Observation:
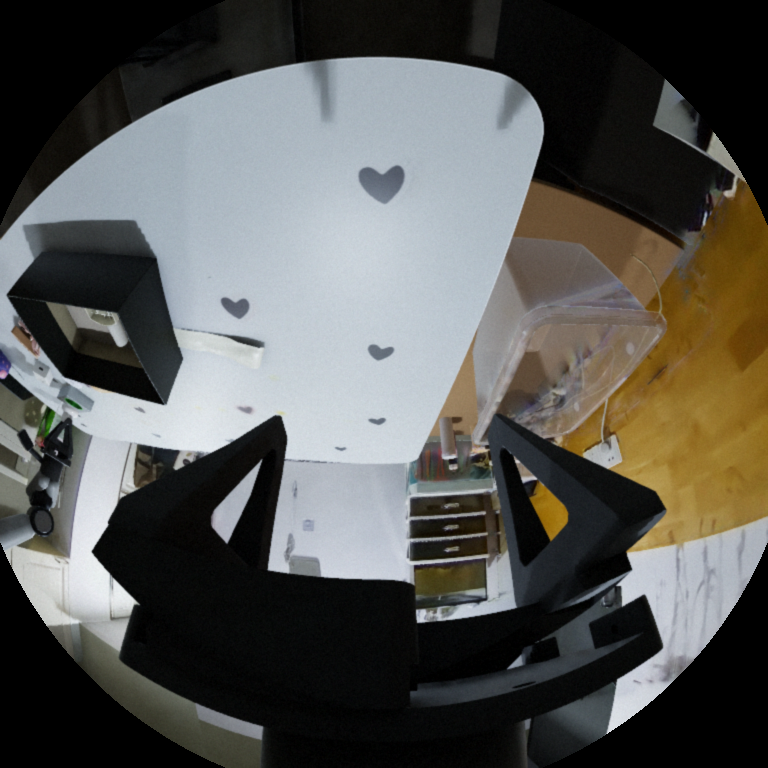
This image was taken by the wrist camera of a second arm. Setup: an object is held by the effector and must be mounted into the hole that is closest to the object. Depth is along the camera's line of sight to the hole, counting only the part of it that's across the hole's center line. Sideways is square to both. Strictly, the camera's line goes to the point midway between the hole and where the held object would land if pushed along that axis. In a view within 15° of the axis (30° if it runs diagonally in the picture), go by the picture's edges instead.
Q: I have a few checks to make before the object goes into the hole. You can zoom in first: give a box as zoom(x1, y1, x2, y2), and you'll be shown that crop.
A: zoom(10, 350, 110, 450)
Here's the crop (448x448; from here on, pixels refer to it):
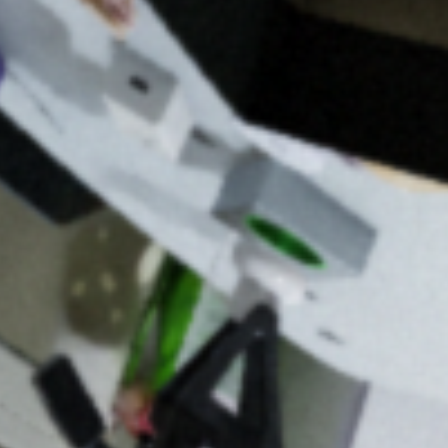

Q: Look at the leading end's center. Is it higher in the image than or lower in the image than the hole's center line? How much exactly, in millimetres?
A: Hard to tell from this view: somewhere between 11.0 mm higher and 0.0 mm. I'd look again from closer, or from another side.
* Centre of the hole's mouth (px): [284, 242]
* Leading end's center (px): [271, 262]
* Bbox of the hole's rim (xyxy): [248, 217, 321, 266]
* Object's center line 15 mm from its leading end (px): [261, 288]
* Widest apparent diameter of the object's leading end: 85 px
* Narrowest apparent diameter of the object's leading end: 18 px
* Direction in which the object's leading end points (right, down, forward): [-0.01, -0.84, 0.54]
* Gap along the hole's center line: 13.6 mm
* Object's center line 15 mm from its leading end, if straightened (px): [262, 288]
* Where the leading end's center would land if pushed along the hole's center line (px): [280, 239]
